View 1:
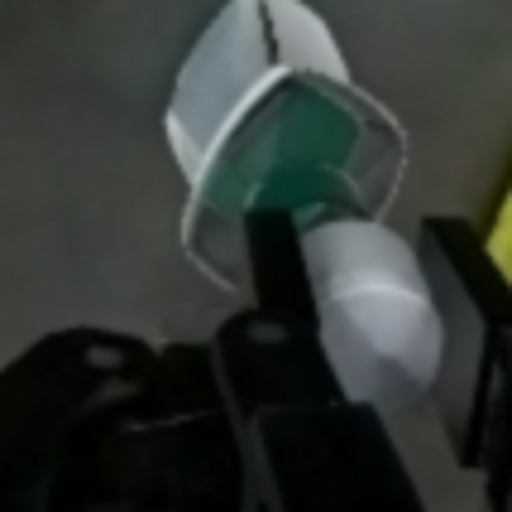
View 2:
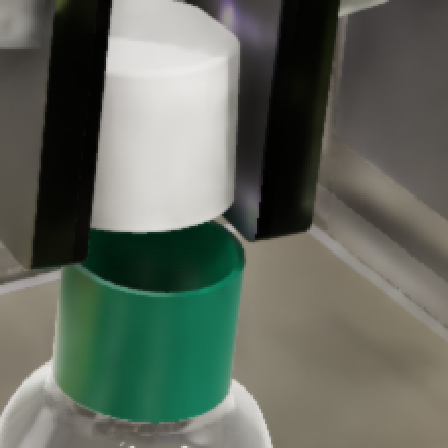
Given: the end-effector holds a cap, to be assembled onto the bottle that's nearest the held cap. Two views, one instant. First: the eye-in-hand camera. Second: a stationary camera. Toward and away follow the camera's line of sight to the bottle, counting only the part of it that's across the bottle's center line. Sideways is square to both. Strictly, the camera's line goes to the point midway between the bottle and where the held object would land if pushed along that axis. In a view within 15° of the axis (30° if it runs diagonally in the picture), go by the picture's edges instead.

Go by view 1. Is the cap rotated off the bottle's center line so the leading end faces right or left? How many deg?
3° right

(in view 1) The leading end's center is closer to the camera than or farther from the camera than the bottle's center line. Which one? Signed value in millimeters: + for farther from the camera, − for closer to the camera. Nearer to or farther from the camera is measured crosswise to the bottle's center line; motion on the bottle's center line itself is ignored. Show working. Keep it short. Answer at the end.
View 1: leading end at (345, 286), bottle at (321, 258)
View 2: leading end at (131, 191), bottle at (154, 249)
Let g be the gap along the axis, d the offset away from view 1's camera, and s the offset to the right in view 1
s ≈ 1.8 mm
In view 1 it looks 5.3 mm out along the axis: 0.41 g + 0.91 d - 0.01 s = 5.3
In view 2 it looks 6.1 mm out along the axis: 0.87 g + 0.29 d - 0.41 s = 6.1
Solving: g = 7.0 mm, d = 2.7 mm
=> 2.7

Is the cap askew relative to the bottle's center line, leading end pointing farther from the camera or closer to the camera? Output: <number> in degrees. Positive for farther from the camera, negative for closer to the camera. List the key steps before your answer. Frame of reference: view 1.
If it were straight, the cap would be seen about 26° from end-on
It's seen about 33° from end-on
Its tail end leans 33 - 26 = 7° farther from the camera, so its leading end points closer to the camera
=> -7
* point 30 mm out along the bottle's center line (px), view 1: (356, 346)
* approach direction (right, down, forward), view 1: [-0.05, -0.39, 0.92]
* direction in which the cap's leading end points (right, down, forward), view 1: [-0.05, -0.50, 0.86]
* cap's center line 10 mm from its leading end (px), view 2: (133, 107)
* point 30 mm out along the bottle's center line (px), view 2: (180, 9)
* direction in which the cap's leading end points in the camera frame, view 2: [-0.02, 0.91, 0.42]
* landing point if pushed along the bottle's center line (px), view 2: (125, 246)
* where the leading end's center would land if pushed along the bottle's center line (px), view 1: (337, 268)
